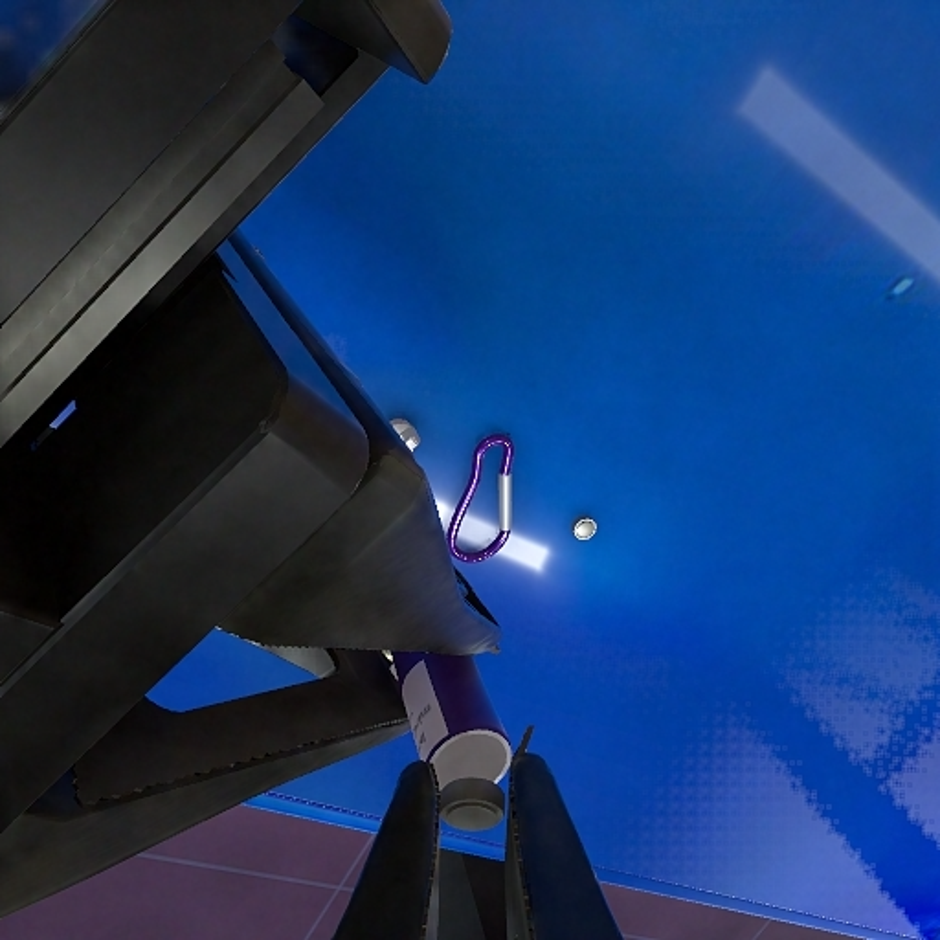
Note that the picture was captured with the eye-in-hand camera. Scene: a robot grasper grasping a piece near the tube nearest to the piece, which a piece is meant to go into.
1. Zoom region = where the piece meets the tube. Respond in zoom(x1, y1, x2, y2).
zoom(360, 680, 550, 870)
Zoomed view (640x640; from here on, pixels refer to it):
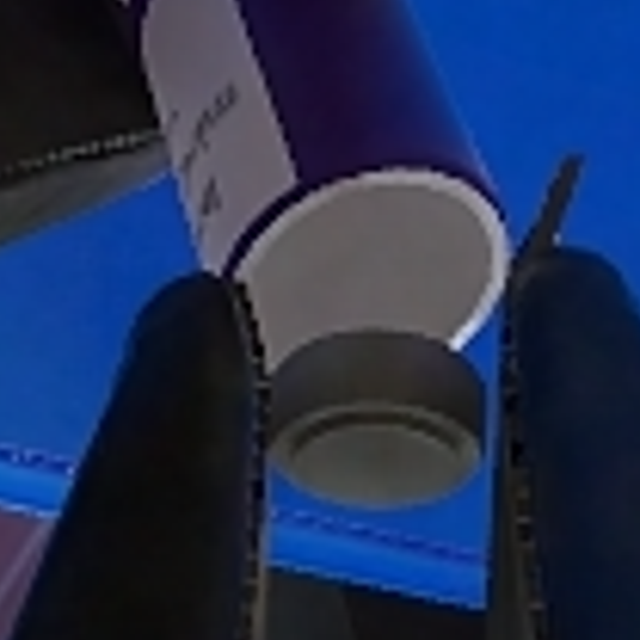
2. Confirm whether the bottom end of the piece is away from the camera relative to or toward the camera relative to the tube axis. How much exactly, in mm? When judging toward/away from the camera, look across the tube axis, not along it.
away, 0.1 mm
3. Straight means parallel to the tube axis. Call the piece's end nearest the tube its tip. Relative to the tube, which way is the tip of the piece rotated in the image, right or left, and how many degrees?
Right, 17.9 degrees
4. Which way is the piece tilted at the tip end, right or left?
Right
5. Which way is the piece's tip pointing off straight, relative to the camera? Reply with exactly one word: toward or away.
toward
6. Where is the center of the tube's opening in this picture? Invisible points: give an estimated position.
[369, 284]
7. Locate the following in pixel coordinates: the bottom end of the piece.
[377, 383]
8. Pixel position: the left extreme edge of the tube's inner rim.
[246, 331]
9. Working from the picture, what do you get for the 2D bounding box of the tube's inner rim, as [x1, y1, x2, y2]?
[244, 182, 490, 382]
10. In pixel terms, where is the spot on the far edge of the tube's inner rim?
[397, 370]
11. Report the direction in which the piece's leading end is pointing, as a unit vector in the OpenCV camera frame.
[0.02, -0.61, 0.79]
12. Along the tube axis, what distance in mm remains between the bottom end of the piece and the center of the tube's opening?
4.8 mm
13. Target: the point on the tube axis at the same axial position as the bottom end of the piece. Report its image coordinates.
[399, 373]
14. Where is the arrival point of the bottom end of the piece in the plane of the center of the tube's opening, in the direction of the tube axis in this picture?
[347, 293]
